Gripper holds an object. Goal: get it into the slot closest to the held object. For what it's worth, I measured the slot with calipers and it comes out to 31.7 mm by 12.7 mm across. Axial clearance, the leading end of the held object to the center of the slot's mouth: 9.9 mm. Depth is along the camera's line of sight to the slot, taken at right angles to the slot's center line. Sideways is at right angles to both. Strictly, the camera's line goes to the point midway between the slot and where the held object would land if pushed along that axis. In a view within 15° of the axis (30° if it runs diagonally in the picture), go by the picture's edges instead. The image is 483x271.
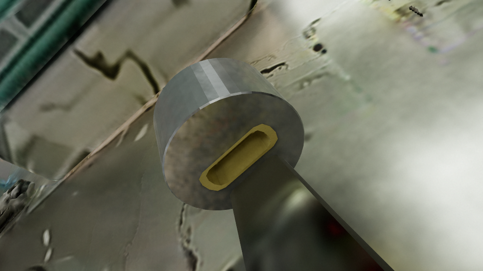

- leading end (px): (258, 180)

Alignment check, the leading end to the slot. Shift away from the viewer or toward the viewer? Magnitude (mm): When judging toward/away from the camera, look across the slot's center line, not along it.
toward, 6.5 mm

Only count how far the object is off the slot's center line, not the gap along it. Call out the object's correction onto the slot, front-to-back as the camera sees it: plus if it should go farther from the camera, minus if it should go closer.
-6.5 mm

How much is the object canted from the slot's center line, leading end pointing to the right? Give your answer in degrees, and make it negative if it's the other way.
1

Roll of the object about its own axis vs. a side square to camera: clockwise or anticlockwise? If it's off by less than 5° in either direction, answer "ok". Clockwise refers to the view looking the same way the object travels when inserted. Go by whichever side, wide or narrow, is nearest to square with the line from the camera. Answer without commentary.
anticlockwise
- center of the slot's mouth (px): (238, 159)
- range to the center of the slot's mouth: 12.7 cm
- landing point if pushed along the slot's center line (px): (250, 165)
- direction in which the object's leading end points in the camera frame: [-0.26, -0.45, 0.85]

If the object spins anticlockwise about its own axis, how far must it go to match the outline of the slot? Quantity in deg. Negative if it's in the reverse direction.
0

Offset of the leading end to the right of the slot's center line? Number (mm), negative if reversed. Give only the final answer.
3.1

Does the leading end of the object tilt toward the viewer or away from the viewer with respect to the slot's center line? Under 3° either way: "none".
away

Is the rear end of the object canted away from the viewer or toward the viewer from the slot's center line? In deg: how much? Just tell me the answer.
toward, 9°
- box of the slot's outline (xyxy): [206, 130, 270, 185]
